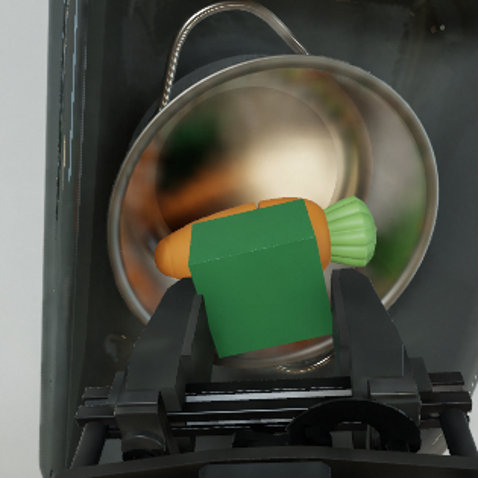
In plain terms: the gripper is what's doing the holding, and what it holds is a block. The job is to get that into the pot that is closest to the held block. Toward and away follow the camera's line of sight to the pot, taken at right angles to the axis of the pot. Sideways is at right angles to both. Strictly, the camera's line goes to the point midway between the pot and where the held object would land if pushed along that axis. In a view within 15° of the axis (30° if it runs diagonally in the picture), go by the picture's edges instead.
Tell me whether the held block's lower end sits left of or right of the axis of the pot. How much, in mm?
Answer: 11.9 mm left
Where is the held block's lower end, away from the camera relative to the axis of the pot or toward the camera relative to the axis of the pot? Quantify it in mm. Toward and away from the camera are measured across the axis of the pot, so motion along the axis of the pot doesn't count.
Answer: 0.9 mm away
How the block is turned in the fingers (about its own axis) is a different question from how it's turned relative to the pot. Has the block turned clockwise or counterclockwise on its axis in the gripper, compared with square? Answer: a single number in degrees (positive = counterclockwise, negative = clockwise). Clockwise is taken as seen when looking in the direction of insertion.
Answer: 7
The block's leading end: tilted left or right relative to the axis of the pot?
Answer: right
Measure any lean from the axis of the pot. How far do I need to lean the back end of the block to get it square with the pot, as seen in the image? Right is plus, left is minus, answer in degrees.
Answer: 11°
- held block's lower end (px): (259, 256)
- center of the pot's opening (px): (283, 231)
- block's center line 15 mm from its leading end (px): (262, 280)
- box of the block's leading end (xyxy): [191, 198, 321, 309]
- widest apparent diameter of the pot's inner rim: 329 px
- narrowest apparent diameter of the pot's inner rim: 282 px
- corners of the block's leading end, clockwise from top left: (191, 223), (303, 198), (321, 286), (219, 309)
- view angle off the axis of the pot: 32 degrees
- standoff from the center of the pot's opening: 4.3 mm
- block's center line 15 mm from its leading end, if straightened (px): (270, 278)
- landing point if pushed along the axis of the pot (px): (256, 250)
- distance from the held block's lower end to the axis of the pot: 11.9 mm
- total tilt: 11 degrees
